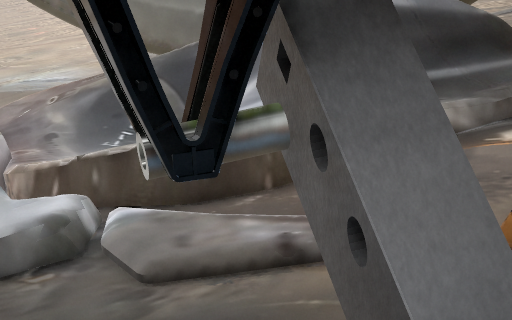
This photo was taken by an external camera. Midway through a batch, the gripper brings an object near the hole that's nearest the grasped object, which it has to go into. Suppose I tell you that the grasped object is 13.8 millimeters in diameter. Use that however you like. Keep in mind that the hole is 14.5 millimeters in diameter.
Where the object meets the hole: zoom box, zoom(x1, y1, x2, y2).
zoom(90, 0, 350, 260)
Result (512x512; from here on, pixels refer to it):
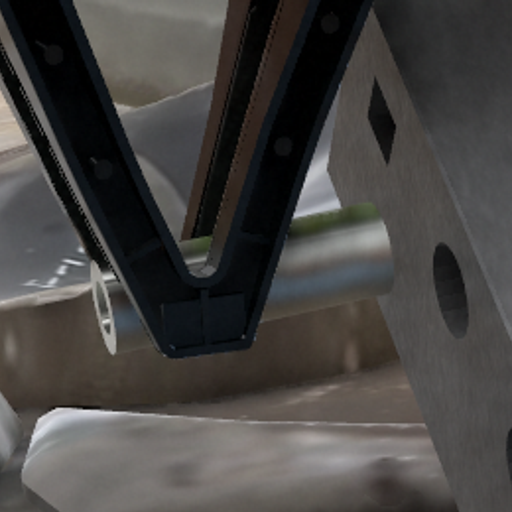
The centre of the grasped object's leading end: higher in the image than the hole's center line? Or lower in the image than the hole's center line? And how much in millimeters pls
Higher, 8.4 mm
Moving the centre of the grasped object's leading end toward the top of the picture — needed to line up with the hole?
No
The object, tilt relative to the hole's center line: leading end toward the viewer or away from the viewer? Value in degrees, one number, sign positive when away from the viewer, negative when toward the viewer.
-0.3
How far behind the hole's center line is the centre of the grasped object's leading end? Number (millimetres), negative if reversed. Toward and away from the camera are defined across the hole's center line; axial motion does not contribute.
+4.9
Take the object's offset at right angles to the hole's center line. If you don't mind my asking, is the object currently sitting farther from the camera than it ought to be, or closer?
farther
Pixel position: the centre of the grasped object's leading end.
[377, 248]
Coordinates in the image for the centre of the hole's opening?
[450, 291]
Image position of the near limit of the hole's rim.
[465, 288]
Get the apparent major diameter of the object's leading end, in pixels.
94 px
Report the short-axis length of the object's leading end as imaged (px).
25 px
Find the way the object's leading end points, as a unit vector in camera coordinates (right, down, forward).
[0.95, -0.21, 0.24]
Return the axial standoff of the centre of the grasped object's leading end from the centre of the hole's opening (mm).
8.1 mm
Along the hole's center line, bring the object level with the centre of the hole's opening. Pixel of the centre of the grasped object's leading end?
[429, 237]
